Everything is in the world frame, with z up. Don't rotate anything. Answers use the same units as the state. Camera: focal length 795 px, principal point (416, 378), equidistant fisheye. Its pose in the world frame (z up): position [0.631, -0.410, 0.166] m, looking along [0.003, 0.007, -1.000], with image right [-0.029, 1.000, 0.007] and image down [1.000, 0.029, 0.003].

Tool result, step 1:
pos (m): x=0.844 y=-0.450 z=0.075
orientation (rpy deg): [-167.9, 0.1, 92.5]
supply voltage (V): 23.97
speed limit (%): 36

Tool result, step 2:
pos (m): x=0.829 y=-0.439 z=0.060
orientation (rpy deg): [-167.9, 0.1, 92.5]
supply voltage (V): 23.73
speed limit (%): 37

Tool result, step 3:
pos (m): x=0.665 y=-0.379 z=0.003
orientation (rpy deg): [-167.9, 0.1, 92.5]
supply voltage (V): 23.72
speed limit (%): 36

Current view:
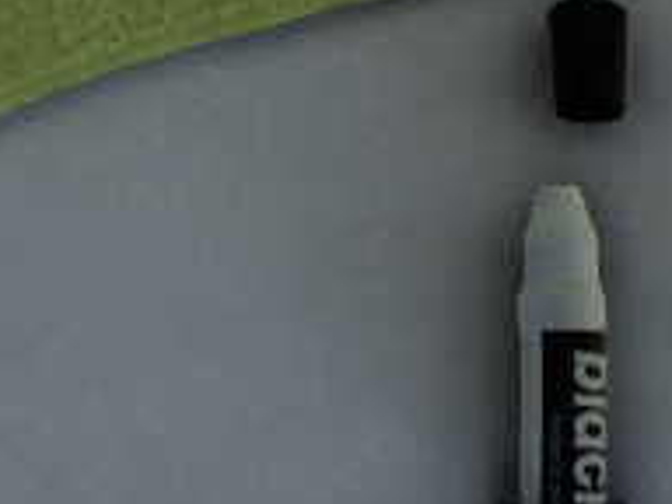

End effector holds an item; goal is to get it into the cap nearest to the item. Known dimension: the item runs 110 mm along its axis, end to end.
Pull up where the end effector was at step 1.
x=0.844 y=-0.450 z=0.075

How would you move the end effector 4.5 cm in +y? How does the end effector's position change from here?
x=0.000 y=0.045 z=0.000
